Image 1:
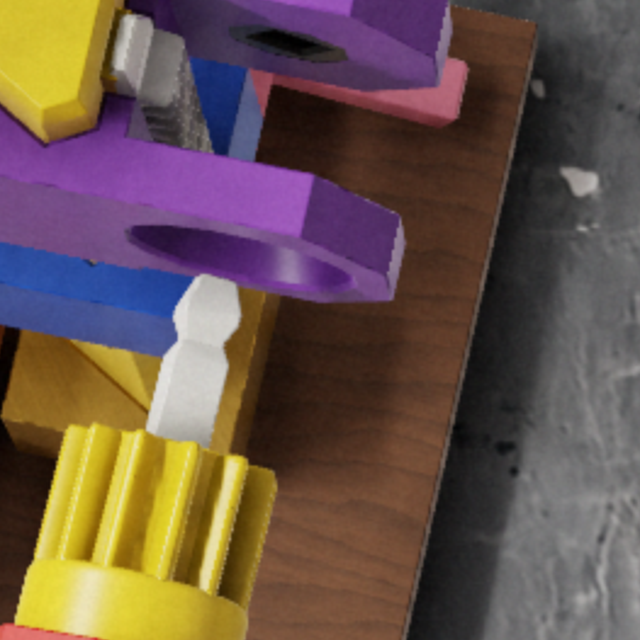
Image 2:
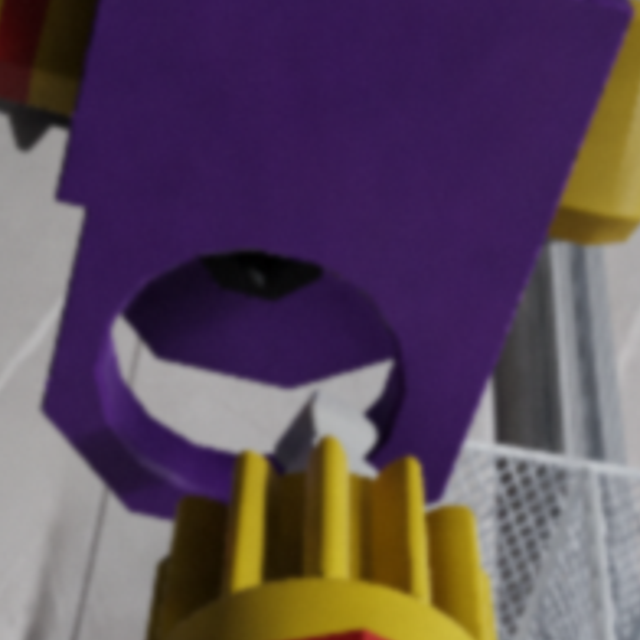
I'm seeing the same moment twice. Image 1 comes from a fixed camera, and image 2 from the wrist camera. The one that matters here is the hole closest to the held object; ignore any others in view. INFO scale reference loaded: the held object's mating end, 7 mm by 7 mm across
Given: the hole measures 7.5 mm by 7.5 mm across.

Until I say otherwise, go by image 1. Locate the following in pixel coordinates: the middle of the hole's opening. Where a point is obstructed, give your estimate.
[288, 43]
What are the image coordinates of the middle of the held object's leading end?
[216, 279]
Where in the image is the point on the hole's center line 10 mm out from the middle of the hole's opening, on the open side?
[271, 119]
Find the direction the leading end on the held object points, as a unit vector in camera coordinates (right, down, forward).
[0.23, -0.96, 0.15]
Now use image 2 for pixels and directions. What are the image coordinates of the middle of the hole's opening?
[263, 239]
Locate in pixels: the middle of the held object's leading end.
[325, 414]
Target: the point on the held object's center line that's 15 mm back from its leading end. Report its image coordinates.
[323, 513]
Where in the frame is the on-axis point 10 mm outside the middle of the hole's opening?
[259, 285]
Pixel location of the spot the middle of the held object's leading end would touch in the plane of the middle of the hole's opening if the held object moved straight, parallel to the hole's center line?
[328, 243]
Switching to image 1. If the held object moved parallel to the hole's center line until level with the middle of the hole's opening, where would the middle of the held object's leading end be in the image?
[272, 27]
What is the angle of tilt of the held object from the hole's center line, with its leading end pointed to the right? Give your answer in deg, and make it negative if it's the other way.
1
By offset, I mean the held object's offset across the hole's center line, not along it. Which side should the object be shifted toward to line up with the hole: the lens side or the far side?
the far side
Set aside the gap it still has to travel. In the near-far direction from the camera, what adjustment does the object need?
Move it farther from the camera.
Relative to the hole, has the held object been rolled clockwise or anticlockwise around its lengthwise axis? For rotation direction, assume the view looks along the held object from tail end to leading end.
Anticlockwise
